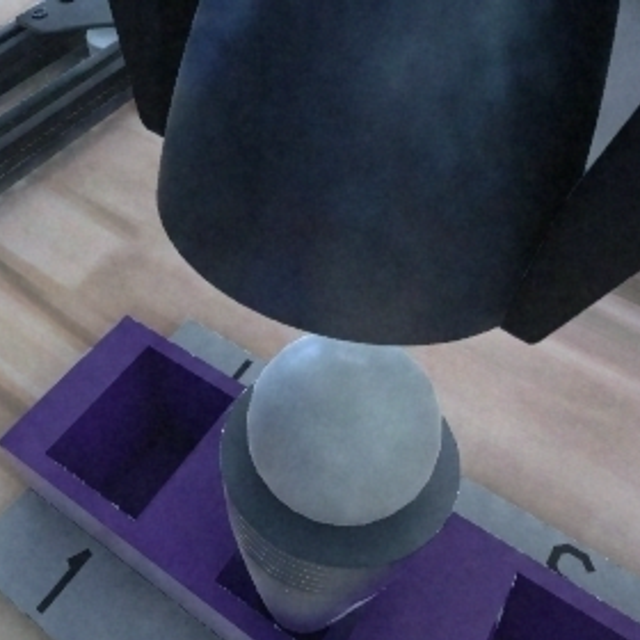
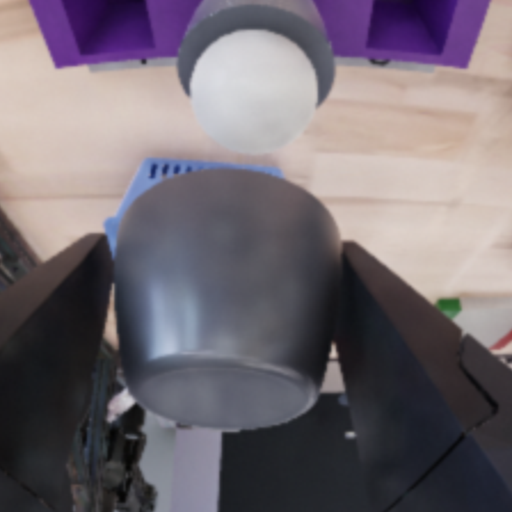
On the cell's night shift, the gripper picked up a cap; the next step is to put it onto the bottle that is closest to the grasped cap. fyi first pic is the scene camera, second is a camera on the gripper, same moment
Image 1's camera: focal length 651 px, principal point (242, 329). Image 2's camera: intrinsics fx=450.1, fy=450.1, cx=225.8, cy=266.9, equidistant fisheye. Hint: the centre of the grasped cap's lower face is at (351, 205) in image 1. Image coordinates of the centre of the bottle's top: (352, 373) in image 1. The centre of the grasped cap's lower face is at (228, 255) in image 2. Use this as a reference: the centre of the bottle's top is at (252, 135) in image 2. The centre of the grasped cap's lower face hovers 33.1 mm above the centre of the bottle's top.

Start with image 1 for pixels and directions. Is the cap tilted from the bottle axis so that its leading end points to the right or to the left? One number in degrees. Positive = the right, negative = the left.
-6
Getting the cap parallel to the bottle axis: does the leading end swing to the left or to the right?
Right
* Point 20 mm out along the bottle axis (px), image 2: (251, 201)
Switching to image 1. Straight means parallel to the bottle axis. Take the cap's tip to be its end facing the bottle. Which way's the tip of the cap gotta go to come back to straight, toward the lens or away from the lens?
Away
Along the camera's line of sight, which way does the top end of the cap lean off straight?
Away from the camera
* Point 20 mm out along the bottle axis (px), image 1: (369, 290)
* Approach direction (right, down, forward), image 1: [0.03, 0.59, 0.81]
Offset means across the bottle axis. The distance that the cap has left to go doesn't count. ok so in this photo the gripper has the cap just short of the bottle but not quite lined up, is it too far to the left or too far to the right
too far to the left
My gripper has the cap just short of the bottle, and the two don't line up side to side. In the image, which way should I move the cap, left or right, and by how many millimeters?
Right, 4.0 mm
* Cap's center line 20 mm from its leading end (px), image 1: (399, 29)
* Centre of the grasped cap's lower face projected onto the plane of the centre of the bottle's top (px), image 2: (235, 136)
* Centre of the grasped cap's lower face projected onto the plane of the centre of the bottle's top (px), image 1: (328, 361)
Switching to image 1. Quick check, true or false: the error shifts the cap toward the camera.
False
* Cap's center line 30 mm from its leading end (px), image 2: (223, 395)
